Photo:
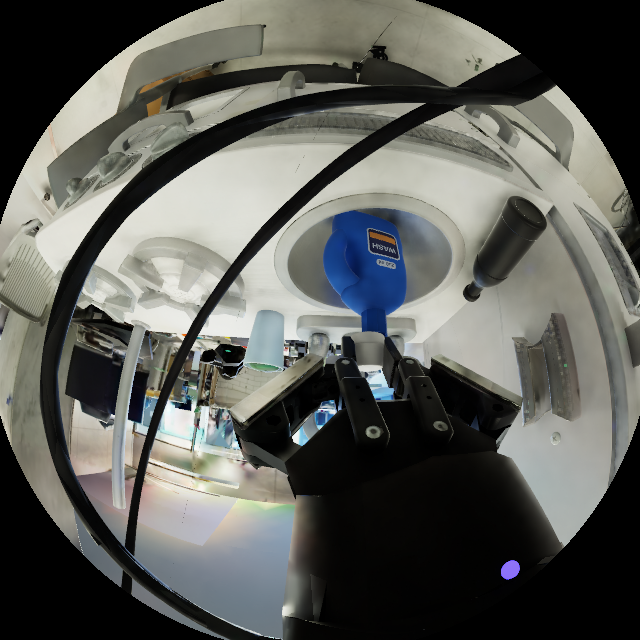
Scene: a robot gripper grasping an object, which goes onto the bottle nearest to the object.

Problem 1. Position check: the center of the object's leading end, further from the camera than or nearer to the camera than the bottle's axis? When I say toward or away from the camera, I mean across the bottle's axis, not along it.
nearer
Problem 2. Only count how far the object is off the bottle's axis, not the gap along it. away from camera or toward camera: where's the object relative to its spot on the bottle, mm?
toward camera, 5.7 mm
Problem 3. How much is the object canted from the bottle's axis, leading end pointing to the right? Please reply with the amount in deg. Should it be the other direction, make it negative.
-0.3
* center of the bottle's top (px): (374, 335)
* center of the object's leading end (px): (367, 337)
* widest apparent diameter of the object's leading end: 34 px
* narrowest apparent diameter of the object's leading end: 13 px
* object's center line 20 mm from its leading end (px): (367, 364)
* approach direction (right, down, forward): [0.05, -0.91, 0.41]
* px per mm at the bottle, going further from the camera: 0.5
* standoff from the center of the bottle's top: 3.4 mm
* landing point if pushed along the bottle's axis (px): (367, 333)
